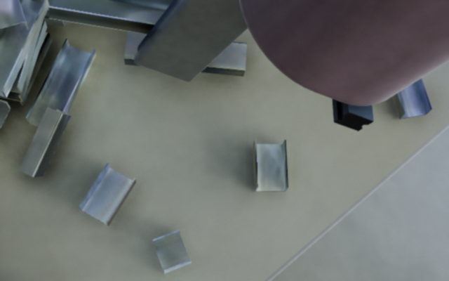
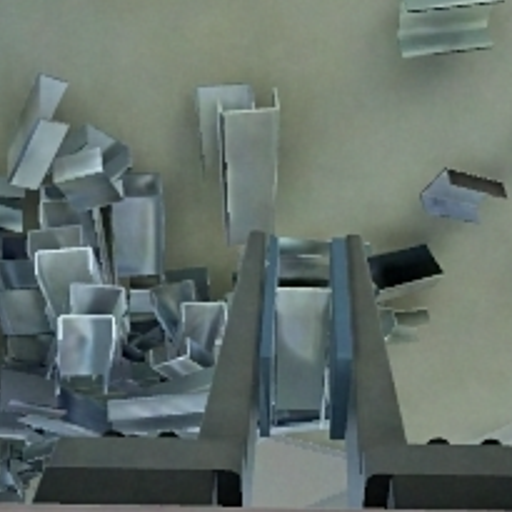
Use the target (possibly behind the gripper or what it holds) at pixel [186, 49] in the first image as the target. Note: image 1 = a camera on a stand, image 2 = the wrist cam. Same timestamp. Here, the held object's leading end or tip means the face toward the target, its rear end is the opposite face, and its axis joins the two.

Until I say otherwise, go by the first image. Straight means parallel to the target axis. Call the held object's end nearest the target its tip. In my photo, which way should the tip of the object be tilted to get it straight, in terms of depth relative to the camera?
Away from the camera

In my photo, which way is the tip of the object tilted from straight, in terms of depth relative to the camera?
Toward the camera

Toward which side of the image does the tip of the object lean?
Left

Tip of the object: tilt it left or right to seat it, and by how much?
Right by 8°

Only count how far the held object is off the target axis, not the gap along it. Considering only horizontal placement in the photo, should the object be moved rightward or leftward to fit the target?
It should be moved rightward.

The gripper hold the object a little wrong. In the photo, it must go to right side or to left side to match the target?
Right side

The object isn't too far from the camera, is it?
No, it isn't.

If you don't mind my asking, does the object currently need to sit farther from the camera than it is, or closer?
farther
